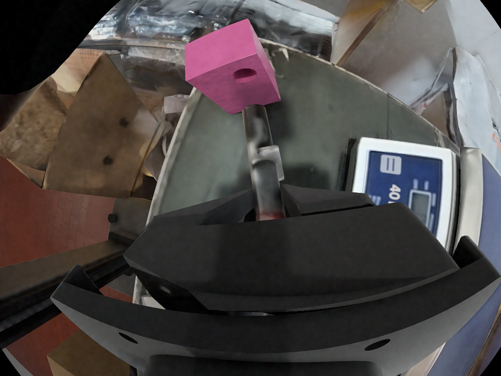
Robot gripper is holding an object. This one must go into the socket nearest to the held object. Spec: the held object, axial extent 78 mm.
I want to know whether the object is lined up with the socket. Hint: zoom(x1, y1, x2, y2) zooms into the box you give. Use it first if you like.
zoom(170, 50, 370, 250)
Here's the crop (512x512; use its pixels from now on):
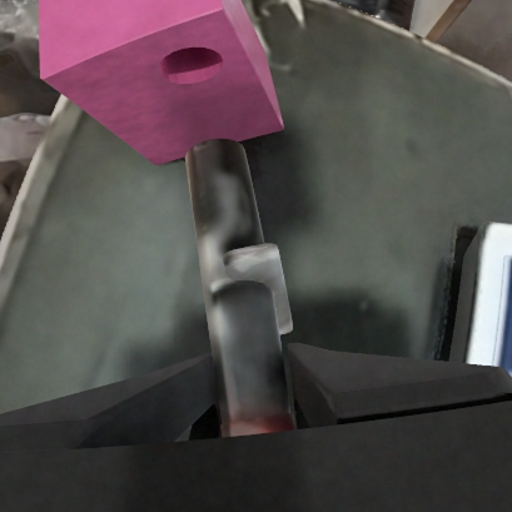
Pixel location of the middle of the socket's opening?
(190, 66)
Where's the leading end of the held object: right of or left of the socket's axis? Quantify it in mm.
Right, 2 mm
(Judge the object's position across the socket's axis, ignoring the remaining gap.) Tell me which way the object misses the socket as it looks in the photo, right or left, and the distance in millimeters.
Right, 2 millimeters
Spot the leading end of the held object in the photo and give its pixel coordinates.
(215, 155)
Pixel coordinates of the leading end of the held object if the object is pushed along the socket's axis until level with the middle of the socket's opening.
(198, 65)
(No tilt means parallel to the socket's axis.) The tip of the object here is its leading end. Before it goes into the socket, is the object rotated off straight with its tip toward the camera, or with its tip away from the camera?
It's rotated with its tip away from the camera.
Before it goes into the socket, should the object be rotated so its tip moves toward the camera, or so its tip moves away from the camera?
It should be rotated so its tip moves toward the camera.
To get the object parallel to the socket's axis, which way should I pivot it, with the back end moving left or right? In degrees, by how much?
Right, 1 degree
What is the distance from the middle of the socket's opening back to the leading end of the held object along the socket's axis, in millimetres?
30 mm
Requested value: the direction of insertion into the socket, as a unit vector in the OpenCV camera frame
[-0.15, -0.99, 0.06]
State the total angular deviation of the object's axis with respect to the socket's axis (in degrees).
10 degrees
